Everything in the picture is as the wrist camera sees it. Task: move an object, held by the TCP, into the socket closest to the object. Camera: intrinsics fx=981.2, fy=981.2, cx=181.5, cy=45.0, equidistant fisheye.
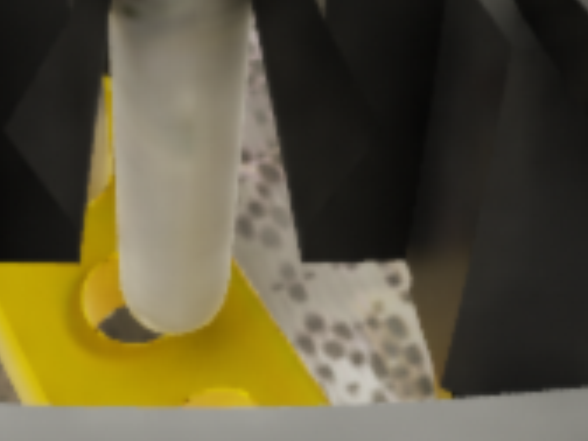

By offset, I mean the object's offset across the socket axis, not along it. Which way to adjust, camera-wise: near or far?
Far.

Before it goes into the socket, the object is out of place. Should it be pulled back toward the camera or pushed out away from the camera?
Pushed out

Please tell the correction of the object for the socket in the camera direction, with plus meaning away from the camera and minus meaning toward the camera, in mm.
+4.3 mm

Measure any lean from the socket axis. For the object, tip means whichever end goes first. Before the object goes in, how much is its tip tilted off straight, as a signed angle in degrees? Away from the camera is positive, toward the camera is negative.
-12.6°

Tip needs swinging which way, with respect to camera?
Away from the camera.

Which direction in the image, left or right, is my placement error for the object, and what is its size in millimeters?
Right, 5.8 mm

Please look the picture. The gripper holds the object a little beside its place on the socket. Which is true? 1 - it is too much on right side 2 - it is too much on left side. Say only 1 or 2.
1
